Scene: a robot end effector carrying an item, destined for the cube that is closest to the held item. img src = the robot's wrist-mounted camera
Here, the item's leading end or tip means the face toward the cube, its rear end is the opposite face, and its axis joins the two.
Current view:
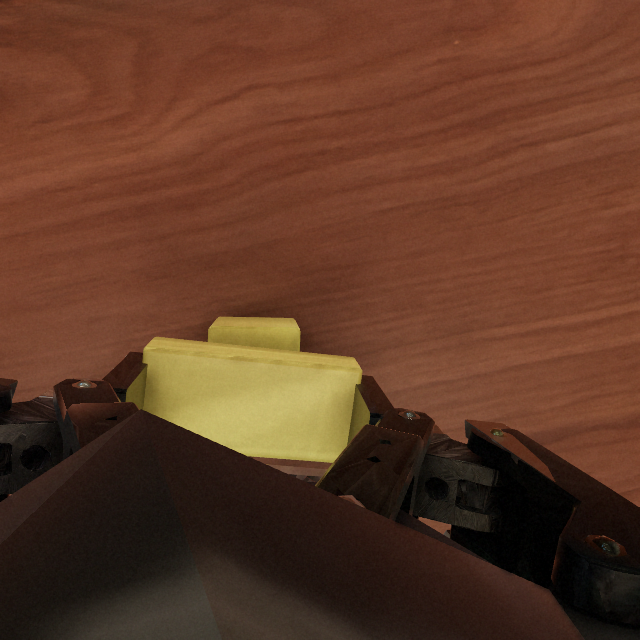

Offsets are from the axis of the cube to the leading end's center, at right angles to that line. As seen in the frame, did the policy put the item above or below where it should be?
Below
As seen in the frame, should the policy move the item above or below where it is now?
Above
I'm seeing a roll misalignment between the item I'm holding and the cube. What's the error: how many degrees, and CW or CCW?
5.3° CW
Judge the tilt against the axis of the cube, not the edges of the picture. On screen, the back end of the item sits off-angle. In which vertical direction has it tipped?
Down
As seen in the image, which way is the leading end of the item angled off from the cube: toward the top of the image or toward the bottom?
top
